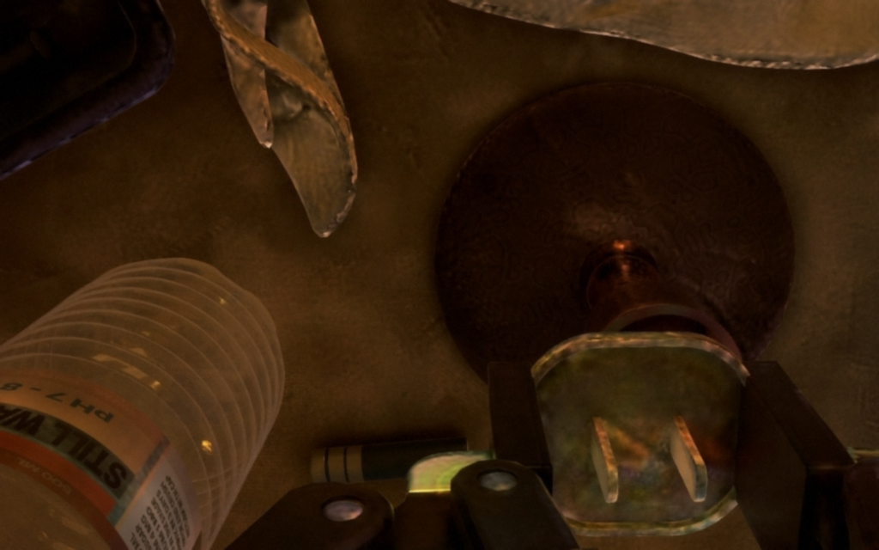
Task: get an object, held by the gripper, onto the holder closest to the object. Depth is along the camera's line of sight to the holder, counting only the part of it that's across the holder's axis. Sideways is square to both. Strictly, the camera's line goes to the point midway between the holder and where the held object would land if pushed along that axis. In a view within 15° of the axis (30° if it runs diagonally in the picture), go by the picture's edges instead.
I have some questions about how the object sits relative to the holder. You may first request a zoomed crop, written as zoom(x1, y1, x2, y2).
zoom(370, 120, 800, 550)
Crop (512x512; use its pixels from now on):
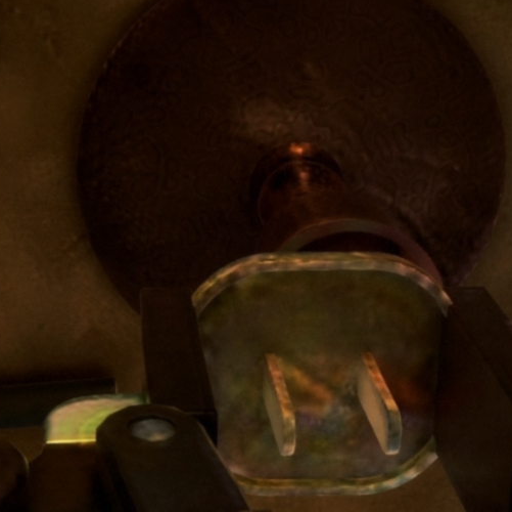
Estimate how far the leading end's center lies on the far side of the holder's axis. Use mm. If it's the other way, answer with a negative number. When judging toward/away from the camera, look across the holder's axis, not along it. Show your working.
Leading end at (314, 370), holder at (349, 311)
Gap along the axis ≈ 28.0 mm
Pushed straight on, it lands at (290, 298)
Its miss has a component of 32.1 px towards the camera
Scale that way ≈ 6.05 px/mm
Offset = 32.1 / 6.05 = 5.3 mm
Answer: -5.3
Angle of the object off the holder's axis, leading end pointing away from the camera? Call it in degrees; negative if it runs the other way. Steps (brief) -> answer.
If it were straight, the object would be seen about 24° from end-on
It's seen about 27° from end-on
Its rear end leans 27 - 24 = 3° away from the camera, so its leading end points towards the camera
Answer: -3
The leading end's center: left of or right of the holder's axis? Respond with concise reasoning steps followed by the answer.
Leading end at (314, 370), holder at (349, 311)
Gap along the axis ≈ 28.0 mm
Pushed straight on, it lands at (290, 298)
Its miss has a component of 50.2 px left
Scale that way ≈ 6.48 px/mm
Offset = 50.2 / 6.48 = 7.7 mm
Answer: left
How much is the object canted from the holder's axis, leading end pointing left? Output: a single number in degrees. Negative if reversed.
+1
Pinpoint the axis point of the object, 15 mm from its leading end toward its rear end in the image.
(335, 423)
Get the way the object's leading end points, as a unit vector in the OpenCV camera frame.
[0.00, -0.30, 0.96]
